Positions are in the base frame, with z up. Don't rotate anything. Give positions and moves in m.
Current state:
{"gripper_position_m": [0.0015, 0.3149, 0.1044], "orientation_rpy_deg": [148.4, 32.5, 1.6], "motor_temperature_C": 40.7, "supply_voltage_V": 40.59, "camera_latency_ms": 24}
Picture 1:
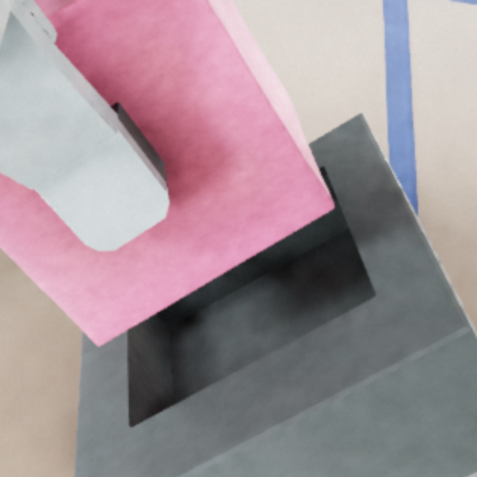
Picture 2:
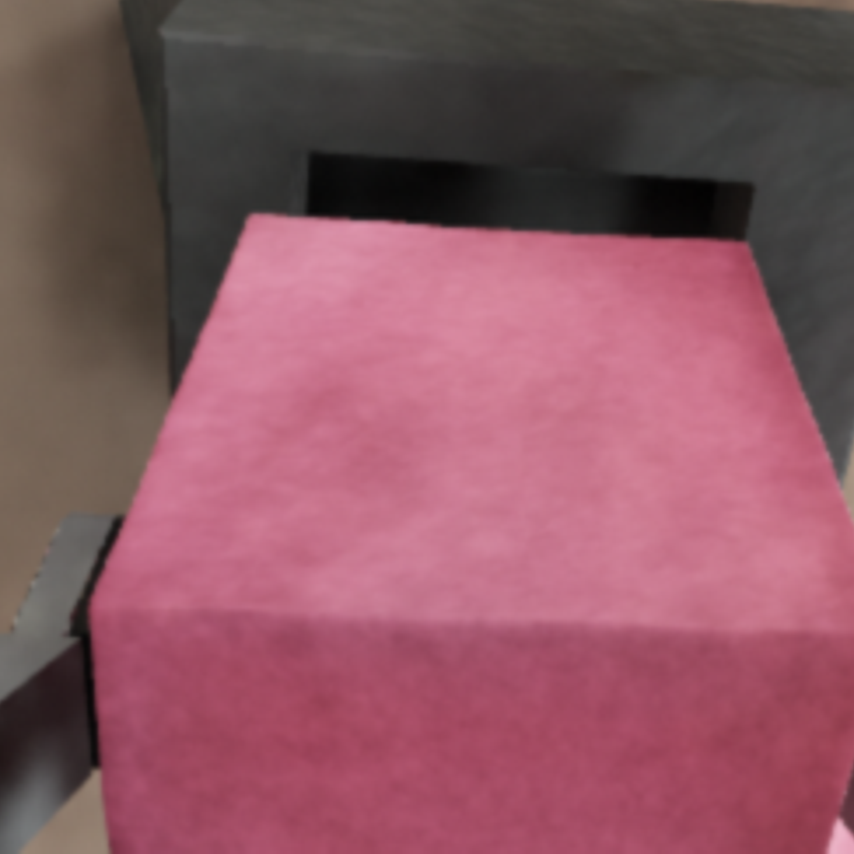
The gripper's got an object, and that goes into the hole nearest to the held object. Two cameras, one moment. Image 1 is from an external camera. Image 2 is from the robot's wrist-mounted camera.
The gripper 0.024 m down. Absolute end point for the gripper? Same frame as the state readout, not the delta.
[0.0015, 0.3149, 0.0804]
